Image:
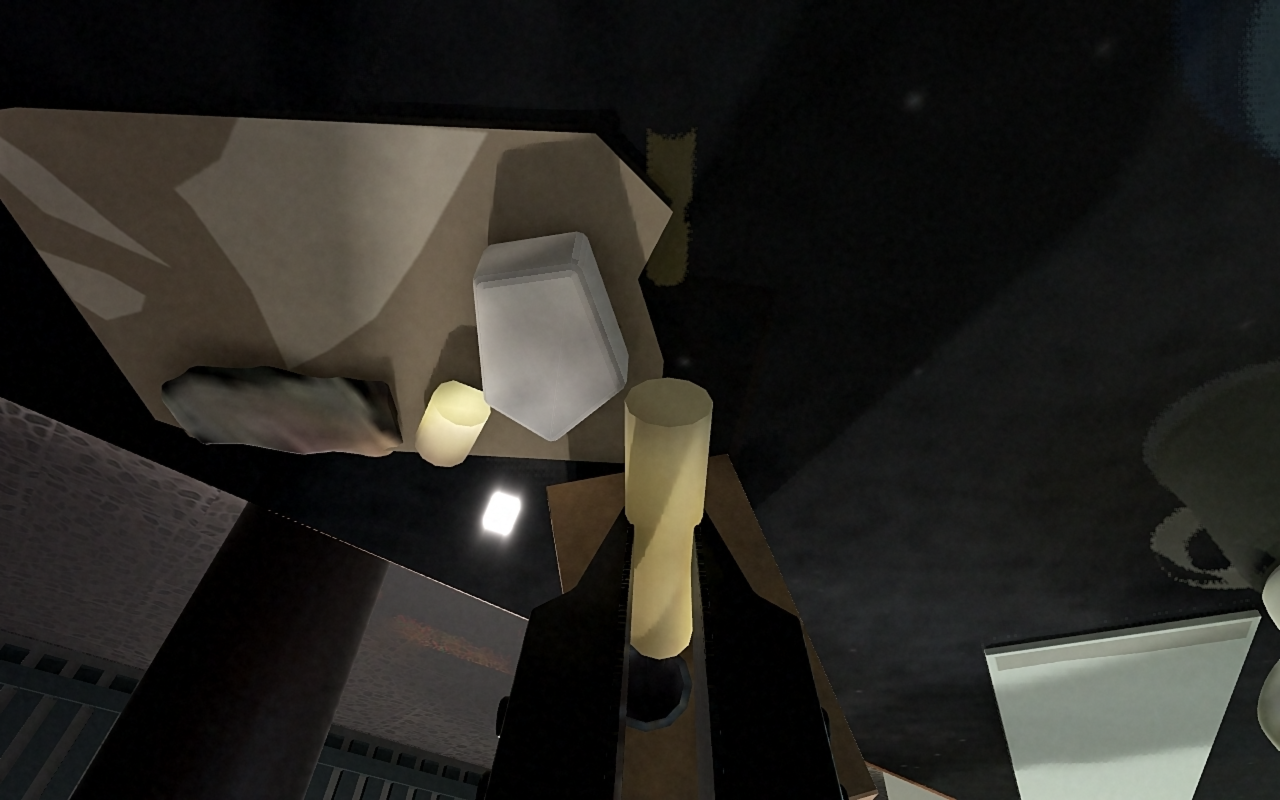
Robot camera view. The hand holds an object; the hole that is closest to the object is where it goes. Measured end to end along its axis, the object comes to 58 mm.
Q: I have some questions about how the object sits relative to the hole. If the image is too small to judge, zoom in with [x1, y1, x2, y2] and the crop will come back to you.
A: [460, 450, 780, 770]
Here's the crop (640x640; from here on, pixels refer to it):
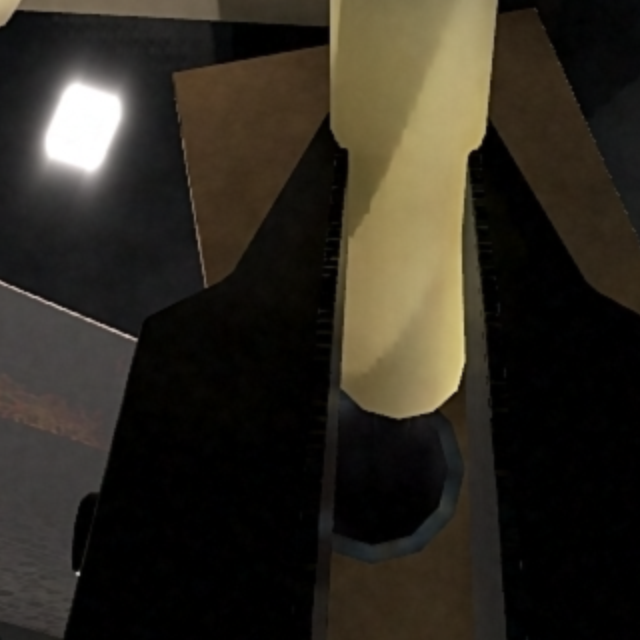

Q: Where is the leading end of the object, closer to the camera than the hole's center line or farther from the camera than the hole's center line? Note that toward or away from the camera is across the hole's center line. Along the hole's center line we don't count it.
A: Farther

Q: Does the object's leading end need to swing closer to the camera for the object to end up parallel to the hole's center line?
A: No

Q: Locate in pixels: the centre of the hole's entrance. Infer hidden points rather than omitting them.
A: (373, 465)

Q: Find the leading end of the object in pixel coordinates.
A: (398, 358)

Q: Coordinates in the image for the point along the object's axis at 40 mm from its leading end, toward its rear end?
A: (410, 73)

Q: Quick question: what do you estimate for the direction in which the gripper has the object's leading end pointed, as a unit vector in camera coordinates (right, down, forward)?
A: [-0.01, 0.83, 0.56]

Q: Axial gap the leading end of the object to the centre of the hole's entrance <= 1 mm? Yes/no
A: No

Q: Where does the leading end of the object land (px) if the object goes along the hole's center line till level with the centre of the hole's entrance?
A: (393, 441)

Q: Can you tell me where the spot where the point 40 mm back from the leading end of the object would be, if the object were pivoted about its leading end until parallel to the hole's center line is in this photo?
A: (412, 136)
